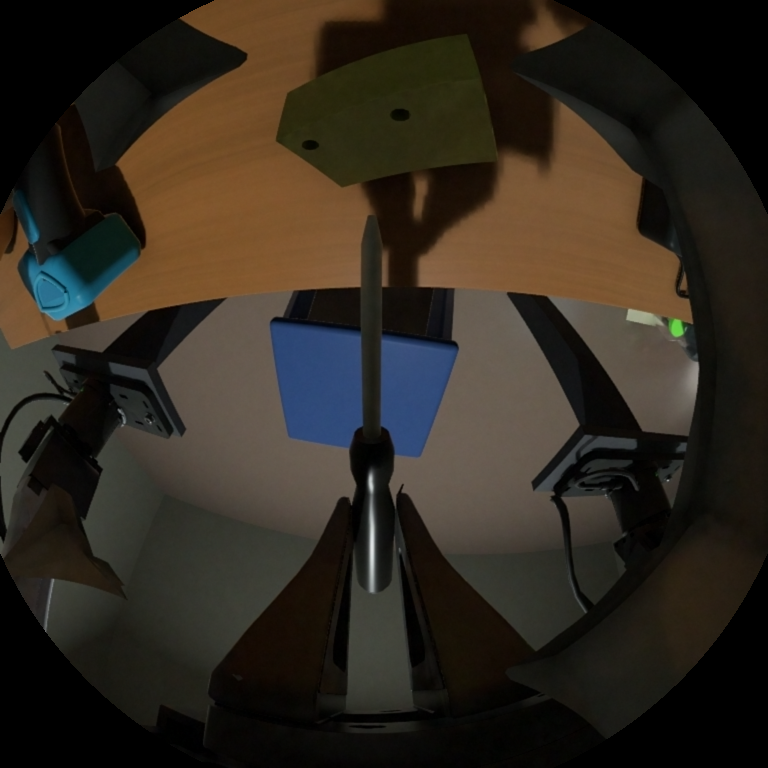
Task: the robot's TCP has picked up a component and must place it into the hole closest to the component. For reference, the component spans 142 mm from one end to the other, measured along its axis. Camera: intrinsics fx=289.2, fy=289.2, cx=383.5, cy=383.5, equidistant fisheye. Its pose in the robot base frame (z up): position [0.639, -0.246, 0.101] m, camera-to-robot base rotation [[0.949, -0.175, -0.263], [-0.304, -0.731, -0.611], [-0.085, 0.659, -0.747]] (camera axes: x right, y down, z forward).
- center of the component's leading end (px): [371, 215]
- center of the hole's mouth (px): [400, 115]
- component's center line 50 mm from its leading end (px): [371, 414]
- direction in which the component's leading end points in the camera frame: [0.01, -0.92, -0.39]
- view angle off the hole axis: 44°
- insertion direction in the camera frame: [0.01, -0.99, -0.13]
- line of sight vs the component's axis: 80°
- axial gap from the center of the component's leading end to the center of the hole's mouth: 33 mm
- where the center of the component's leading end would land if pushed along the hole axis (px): [374, 115]
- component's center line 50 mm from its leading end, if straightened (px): [369, 436]

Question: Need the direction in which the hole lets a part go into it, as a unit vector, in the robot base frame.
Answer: [0.22, 0.80, -0.56]

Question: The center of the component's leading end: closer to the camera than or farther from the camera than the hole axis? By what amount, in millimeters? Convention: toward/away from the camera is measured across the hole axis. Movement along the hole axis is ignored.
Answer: 0 mm

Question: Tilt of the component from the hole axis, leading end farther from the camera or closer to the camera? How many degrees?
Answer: closer, 15°

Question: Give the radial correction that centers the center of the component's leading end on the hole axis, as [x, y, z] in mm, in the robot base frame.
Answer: [6.4, -2.0, -0.3]

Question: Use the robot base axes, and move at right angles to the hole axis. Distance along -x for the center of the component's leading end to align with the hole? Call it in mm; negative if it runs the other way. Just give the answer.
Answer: -6
